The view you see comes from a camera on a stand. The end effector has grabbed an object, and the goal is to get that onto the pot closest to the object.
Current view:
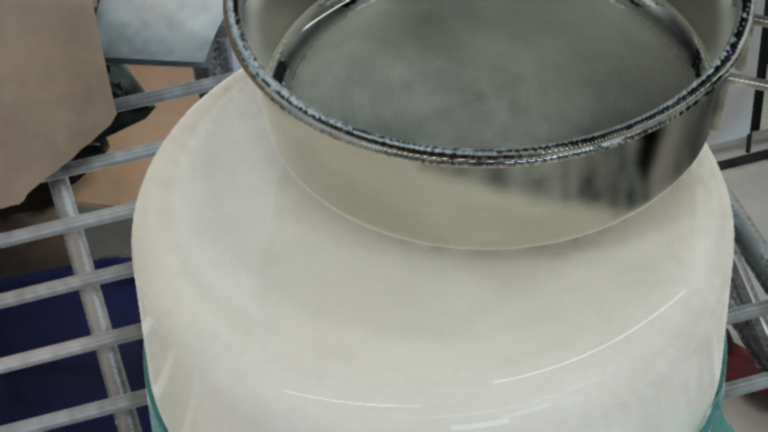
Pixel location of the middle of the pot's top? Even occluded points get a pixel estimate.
(424, 184)
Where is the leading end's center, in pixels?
(488, 100)
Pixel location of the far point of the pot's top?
(423, 16)
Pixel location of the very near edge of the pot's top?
(424, 389)
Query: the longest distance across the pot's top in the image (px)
538
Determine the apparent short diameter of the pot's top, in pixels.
370
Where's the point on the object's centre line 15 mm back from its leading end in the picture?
(487, 40)
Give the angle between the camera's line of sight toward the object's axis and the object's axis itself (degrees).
50
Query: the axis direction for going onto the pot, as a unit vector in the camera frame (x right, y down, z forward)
[0.04, 0.72, 0.69]
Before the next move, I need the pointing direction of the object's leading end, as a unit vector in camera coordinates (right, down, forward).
[0.04, 0.72, 0.69]
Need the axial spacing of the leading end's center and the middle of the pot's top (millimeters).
11.6
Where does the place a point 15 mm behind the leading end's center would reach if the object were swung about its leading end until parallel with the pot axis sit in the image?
(488, 40)
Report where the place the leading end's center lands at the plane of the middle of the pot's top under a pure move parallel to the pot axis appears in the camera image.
(488, 144)
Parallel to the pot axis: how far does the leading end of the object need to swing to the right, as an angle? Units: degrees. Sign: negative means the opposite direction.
0
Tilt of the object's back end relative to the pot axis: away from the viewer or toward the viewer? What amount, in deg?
0 deg
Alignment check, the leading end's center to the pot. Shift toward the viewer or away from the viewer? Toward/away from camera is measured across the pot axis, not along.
Toward
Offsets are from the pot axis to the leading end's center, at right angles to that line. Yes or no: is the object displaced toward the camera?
No
